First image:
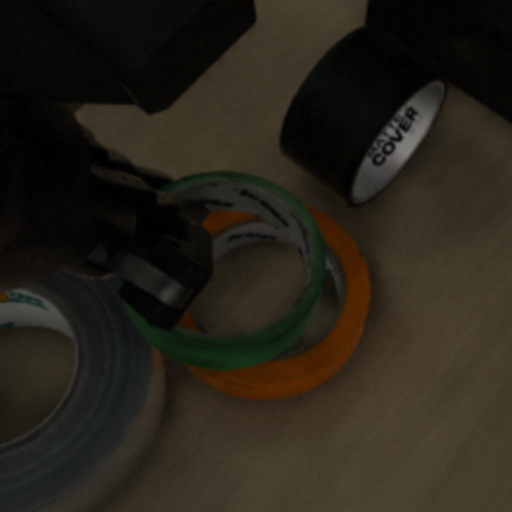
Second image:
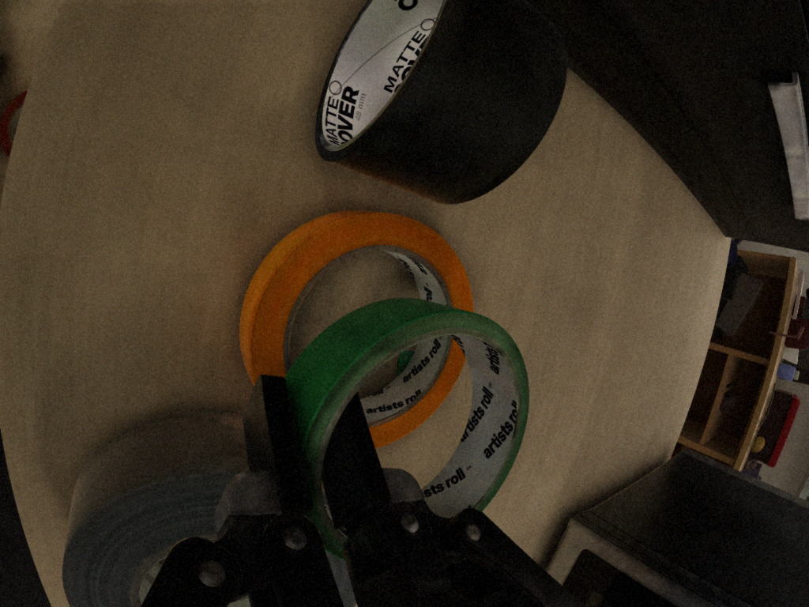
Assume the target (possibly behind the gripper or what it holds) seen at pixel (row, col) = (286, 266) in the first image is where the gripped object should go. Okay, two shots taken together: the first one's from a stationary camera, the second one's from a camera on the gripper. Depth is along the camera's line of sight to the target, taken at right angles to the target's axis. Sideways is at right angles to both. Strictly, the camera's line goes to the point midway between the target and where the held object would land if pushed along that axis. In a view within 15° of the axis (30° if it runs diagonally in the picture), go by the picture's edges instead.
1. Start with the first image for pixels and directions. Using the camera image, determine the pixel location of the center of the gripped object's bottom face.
(224, 280)
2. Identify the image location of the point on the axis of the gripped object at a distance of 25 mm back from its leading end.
(224, 255)
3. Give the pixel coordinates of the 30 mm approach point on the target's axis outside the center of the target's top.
(265, 261)
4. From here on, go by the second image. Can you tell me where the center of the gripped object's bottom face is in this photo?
(391, 422)
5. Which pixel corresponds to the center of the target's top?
(377, 341)
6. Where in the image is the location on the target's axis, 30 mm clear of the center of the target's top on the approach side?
(416, 365)
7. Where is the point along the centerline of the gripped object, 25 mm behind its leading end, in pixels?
(434, 453)
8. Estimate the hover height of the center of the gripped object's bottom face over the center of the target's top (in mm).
33.3 mm
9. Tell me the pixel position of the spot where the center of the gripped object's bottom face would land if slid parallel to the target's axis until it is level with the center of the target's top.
(352, 387)
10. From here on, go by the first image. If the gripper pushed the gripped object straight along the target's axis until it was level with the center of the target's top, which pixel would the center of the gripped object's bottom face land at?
(228, 307)
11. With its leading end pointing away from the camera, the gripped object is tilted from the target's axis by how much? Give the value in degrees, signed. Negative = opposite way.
-1.3
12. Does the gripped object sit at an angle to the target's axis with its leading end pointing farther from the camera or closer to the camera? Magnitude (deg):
Closer, 1.3°
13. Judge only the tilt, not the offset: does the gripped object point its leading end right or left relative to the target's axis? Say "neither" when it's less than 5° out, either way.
neither
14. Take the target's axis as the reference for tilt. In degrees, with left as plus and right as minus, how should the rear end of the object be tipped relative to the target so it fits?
+3.1°
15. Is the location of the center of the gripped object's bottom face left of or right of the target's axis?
Left
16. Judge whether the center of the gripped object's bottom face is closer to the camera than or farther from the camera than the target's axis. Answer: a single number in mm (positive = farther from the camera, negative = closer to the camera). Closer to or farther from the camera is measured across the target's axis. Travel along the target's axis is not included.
-9.8
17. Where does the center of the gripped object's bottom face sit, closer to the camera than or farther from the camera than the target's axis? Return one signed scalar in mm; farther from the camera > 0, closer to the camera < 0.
-9.8
